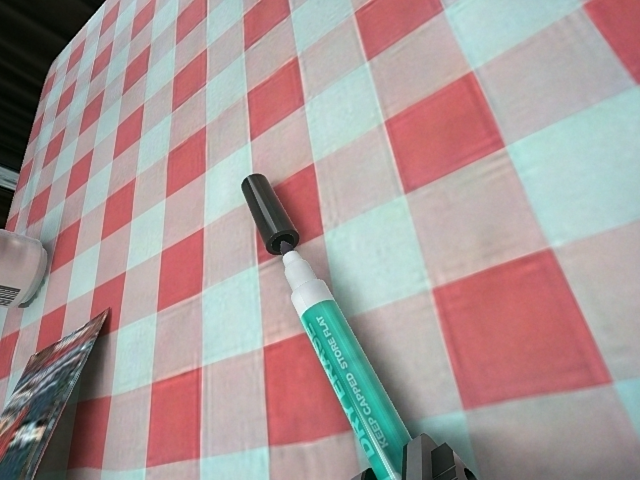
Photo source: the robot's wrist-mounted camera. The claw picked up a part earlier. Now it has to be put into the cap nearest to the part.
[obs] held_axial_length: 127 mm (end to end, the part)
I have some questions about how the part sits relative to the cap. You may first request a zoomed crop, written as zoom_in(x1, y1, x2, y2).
zoom_in(220, 170, 350, 300)
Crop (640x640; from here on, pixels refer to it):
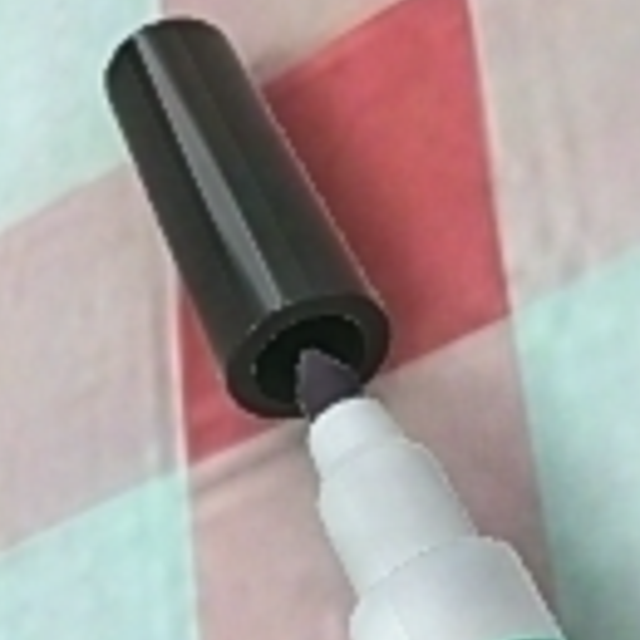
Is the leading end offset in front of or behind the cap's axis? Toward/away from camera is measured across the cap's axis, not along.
in front
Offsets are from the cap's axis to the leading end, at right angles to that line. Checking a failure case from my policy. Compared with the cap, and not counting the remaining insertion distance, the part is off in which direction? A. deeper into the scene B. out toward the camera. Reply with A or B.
B
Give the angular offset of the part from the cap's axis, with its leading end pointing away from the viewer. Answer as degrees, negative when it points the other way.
-4.1
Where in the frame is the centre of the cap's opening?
(310, 360)
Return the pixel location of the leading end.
(308, 352)
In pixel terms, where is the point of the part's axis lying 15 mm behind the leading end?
(377, 485)
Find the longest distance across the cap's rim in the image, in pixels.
119
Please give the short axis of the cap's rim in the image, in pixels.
75
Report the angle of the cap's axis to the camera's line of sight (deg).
50.8
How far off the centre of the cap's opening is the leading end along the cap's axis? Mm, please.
7.2 mm
